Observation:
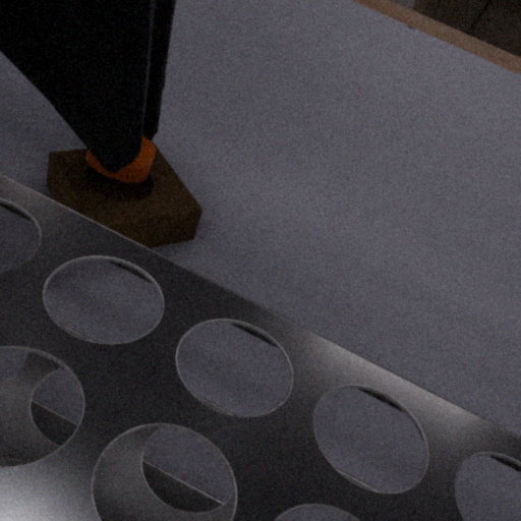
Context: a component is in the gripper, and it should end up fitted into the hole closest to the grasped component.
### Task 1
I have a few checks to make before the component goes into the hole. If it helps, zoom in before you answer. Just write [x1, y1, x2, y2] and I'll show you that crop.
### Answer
[60, 120, 190, 250]
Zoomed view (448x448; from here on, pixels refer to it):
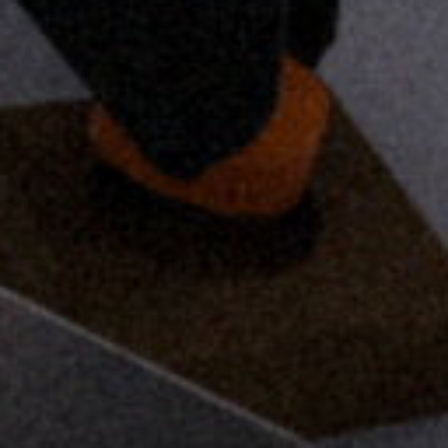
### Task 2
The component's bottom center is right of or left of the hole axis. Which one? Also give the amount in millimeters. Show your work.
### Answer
Bottom at (195, 162), hole at (206, 203)
Gap along the axis ≈ 4.5 mm
Pushed straight in, it lands at (188, 198)
Its miss has a component of 18.8 px left
Scale that way ≈ 10.38 px/mm
Offset = 18.8 / 10.38 = 1.8 mm
Final answer: left, 1.8 mm
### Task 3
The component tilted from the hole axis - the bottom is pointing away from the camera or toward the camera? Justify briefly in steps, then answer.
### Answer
If it were straight, the component would be seen about 53° from end-on
It's seen about 69° from end-on
Its upper end leans 69 - 53 = 16° away from the camera, so its bottom points toward the camera
Final answer: toward
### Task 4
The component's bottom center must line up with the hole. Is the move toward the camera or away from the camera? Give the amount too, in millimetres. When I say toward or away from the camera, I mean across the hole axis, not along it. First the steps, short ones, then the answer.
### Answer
Bottom at (195, 162), hole at (206, 203)
Gap along the axis ≈ 4.5 mm
Pushed straight in, it lands at (188, 198)
Its miss has a component of 1.5 px away from the camera
Scale that way ≈ 6.18 px/mm
Offset = 1.5 / 6.18 = 0.2 mm
Final answer: toward, 0.2 mm
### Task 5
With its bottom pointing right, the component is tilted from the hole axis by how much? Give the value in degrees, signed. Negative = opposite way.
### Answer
-8
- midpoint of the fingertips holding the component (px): (320, 74)
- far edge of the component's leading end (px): (198, 123)
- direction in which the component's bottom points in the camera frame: [-0.39, 0.83, 0.41]
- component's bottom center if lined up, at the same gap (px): (213, 167)
